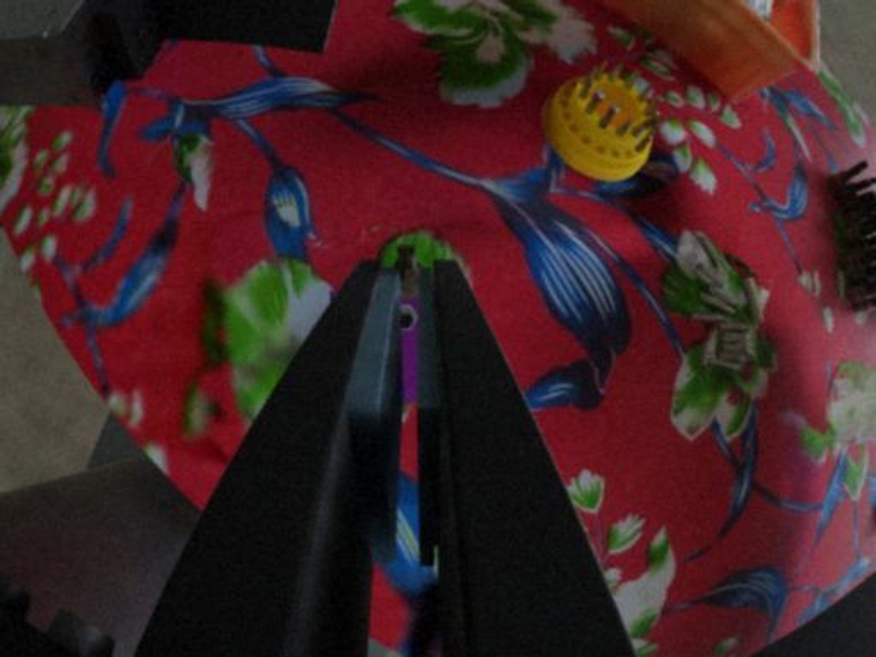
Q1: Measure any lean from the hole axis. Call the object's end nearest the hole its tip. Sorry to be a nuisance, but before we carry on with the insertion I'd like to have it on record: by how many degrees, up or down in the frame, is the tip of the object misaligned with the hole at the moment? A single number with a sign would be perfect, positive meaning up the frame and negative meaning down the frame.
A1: -4°
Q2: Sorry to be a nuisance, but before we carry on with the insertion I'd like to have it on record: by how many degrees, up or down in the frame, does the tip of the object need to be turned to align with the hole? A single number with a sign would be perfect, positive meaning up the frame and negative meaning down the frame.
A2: +4°
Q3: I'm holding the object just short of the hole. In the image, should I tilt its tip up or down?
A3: Up
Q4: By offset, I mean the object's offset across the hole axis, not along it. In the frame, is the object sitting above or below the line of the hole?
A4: Above
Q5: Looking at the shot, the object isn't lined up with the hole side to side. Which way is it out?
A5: Right
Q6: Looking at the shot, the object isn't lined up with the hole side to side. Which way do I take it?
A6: Left
